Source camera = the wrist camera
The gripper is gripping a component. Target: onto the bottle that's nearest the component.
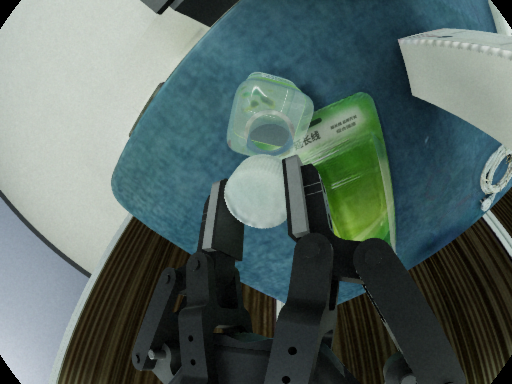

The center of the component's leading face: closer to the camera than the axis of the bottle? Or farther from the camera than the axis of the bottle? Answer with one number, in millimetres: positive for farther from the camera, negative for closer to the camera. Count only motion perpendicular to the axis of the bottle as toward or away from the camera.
13.3
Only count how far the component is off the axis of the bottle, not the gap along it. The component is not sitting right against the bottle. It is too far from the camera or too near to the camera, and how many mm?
Too far from the camera, by 13.3 mm.
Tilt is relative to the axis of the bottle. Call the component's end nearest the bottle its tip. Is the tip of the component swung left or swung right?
It's swung right.
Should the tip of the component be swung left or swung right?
It should be swung left.
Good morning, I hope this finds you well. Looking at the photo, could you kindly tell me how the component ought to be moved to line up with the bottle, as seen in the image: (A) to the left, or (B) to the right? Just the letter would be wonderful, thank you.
B
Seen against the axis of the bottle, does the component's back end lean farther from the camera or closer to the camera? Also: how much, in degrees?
Closer, 6°
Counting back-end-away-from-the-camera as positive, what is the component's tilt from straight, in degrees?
-6 degrees
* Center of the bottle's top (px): [269, 134]
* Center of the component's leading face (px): [264, 183]
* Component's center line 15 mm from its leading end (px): [258, 199]
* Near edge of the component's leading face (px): [264, 154]
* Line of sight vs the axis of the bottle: 20°
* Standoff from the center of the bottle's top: 36.2 mm
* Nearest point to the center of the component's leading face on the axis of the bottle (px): [270, 160]
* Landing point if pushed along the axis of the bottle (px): [265, 153]
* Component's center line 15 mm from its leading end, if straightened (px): [264, 202]
